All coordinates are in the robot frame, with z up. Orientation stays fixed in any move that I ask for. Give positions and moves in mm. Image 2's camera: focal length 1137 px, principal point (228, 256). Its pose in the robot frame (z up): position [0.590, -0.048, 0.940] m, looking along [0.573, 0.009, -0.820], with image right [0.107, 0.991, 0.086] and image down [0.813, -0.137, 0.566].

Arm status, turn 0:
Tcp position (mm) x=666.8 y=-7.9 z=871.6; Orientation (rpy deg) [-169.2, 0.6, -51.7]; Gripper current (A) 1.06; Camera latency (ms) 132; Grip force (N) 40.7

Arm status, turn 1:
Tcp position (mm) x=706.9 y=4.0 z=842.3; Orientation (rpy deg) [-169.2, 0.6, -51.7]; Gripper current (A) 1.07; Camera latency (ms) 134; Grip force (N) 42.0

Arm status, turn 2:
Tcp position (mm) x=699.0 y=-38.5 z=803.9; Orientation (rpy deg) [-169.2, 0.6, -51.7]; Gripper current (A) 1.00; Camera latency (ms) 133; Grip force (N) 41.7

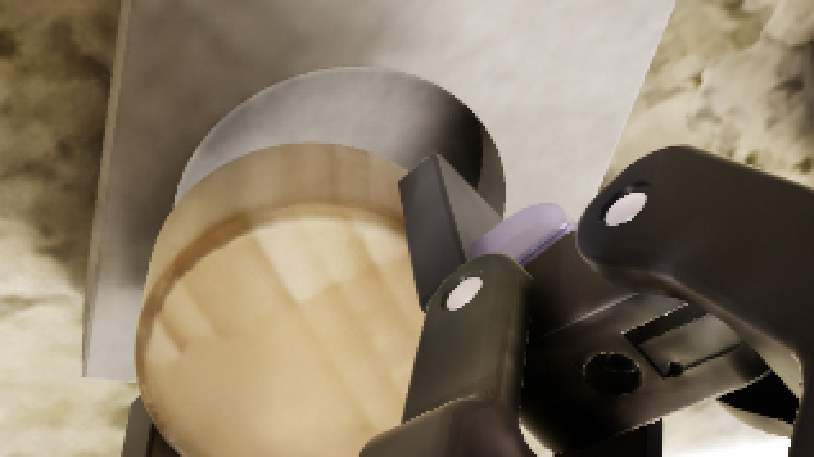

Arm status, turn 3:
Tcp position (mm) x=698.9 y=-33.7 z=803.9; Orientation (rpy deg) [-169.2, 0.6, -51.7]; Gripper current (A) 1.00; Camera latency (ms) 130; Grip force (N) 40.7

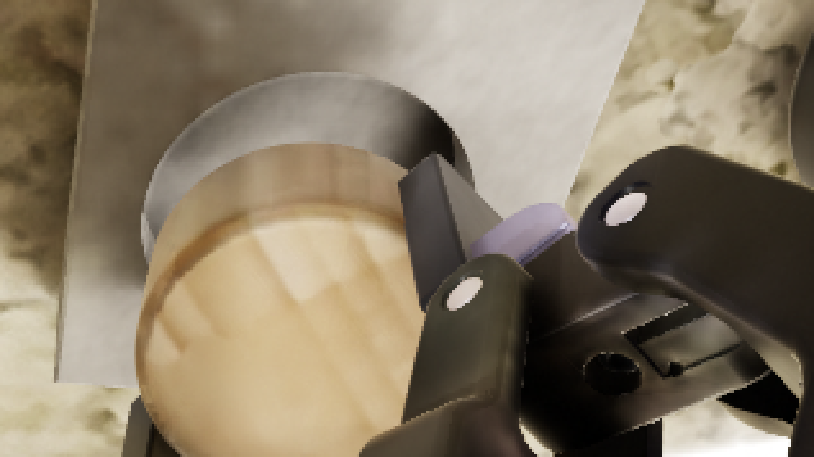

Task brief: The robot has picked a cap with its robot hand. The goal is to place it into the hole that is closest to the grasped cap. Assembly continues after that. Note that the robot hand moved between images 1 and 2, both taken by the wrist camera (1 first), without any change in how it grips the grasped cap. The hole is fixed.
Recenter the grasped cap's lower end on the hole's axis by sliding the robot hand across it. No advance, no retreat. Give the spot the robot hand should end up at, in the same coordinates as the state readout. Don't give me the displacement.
x=694.0 y=-31.6 z=803.9
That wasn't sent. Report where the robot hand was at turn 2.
x=699.0 y=-38.5 z=803.9
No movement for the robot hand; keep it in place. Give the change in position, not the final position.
x=0.0 y=0.0 z=0.0
